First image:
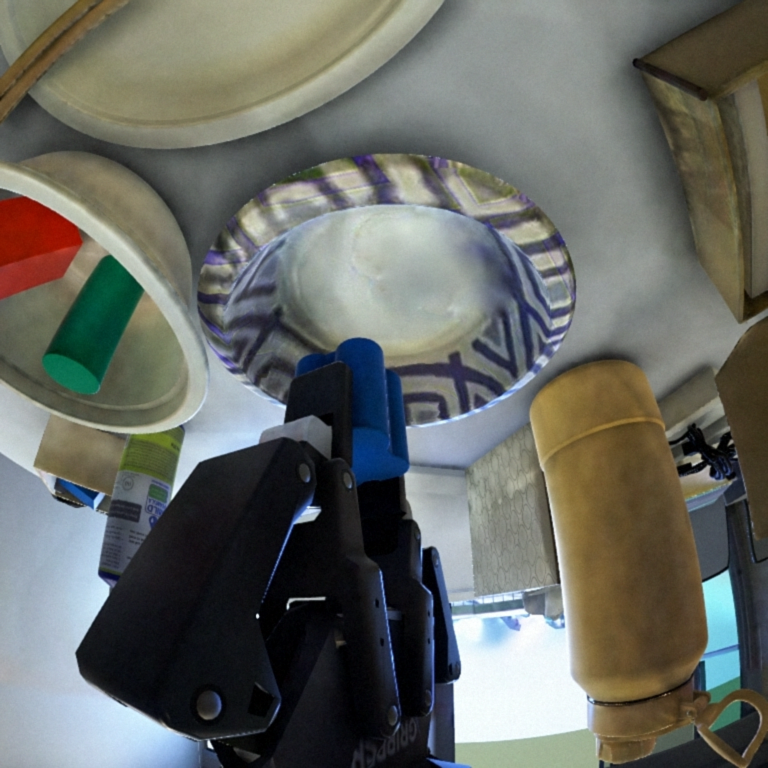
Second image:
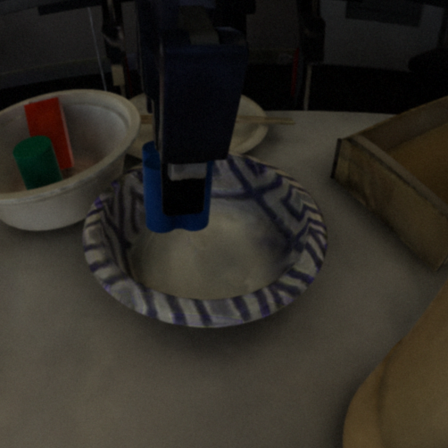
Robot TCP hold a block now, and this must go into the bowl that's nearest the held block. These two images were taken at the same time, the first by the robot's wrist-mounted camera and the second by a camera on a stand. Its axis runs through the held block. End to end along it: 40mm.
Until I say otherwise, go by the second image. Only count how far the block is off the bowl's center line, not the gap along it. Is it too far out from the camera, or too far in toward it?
Too far in toward the camera, 5.0 mm.

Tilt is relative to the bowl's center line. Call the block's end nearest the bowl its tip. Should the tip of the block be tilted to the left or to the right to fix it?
The tip should be tilted to the right.

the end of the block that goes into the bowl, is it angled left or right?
left

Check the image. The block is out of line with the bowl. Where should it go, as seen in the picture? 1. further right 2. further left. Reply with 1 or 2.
1

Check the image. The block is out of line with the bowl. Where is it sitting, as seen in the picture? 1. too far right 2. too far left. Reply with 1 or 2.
2

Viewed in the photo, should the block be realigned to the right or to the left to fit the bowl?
Right

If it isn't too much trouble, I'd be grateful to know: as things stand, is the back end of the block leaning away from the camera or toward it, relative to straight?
Away

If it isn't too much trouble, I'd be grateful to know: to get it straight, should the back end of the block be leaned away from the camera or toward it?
Toward
